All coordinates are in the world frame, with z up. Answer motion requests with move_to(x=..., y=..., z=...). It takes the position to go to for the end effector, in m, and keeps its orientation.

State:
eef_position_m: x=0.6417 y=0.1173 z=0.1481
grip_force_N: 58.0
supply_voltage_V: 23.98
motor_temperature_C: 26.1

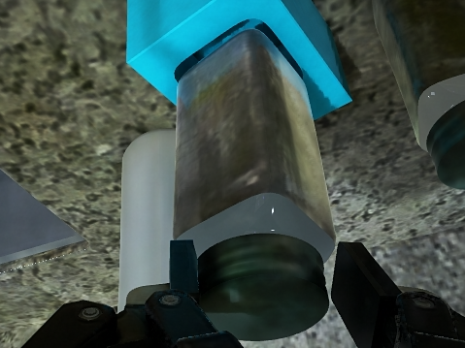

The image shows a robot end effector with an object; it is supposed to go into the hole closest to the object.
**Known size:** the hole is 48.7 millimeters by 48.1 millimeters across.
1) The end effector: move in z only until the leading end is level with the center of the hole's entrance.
move_to(x=0.6417, y=0.1173, z=0.1422)
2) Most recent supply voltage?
23.98 V
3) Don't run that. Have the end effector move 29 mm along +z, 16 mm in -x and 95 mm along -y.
move_to(x=0.6257, y=0.0223, z=0.1771)
